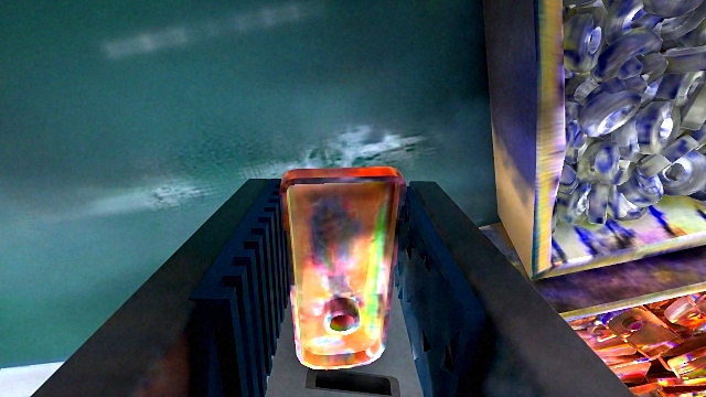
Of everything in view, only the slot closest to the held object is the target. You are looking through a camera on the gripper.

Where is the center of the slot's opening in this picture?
(353, 382)
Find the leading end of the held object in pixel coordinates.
(340, 360)
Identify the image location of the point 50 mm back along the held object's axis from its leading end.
(342, 221)
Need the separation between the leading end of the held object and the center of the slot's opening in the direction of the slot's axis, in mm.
17 mm
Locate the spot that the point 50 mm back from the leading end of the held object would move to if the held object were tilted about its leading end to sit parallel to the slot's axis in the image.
(383, 225)
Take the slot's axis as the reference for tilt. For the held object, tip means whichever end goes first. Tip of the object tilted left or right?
Right
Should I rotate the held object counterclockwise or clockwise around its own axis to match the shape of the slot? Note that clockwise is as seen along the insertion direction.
clockwise
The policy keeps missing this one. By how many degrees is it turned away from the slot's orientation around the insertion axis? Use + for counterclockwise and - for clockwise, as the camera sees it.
6°
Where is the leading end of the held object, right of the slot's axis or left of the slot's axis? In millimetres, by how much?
left, 6 mm
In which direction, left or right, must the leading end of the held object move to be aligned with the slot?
right
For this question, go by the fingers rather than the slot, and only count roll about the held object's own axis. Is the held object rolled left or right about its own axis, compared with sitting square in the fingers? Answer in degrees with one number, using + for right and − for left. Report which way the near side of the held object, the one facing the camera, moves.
5
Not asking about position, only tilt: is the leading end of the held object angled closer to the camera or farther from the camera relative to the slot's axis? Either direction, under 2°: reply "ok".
farther
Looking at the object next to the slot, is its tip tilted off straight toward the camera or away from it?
Its tip is tilted off away from the camera.
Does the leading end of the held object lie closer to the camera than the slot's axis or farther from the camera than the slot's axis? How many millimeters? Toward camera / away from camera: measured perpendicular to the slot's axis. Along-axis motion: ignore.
closer, 5 mm
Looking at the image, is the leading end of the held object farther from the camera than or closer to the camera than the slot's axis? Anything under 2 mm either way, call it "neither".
closer
